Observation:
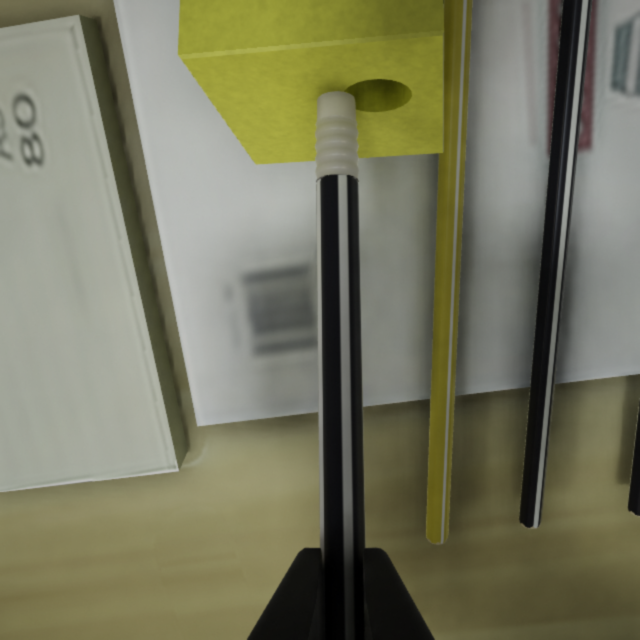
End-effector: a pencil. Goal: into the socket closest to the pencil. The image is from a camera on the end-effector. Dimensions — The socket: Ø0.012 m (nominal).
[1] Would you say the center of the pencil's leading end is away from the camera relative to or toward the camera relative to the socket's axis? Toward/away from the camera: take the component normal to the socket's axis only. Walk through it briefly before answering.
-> Leading end at (336, 97), socket at (376, 96)
Gap along the axis ≈ 0.3 mm
Pushed straight in, it lands at (336, 95)
Its miss has a component of 1.9 px toward the camera
Scale that way ≈ 2.75 px/mm
Offset = 1.9 / 2.75 = 0.7 mm
Final answer: Toward

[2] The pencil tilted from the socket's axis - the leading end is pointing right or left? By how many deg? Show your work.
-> Leading end at (336, 97)
50 mm back along its center line: (340, 388)
If it were straight, that would be at (335, 387)
The difference has a component of 4.7 px right
At about 6.2 px/mm, that's 4.7 / 6.2 = 0.8 mm
Its back end leans asin(0.8 / 50) = 1° that way, so its leading end points left
Final answer: Left, 1°

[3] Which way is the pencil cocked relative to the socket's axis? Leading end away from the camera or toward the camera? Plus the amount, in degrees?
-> 0°

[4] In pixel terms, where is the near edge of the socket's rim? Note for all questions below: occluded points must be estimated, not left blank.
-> (377, 78)

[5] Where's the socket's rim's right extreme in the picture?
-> (412, 95)

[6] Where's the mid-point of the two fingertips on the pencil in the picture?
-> (343, 578)

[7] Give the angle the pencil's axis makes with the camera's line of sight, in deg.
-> 64°

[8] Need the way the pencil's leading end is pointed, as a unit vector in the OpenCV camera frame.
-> [-0.01, -0.99, 0.15]

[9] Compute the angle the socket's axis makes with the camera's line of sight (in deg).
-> 63°
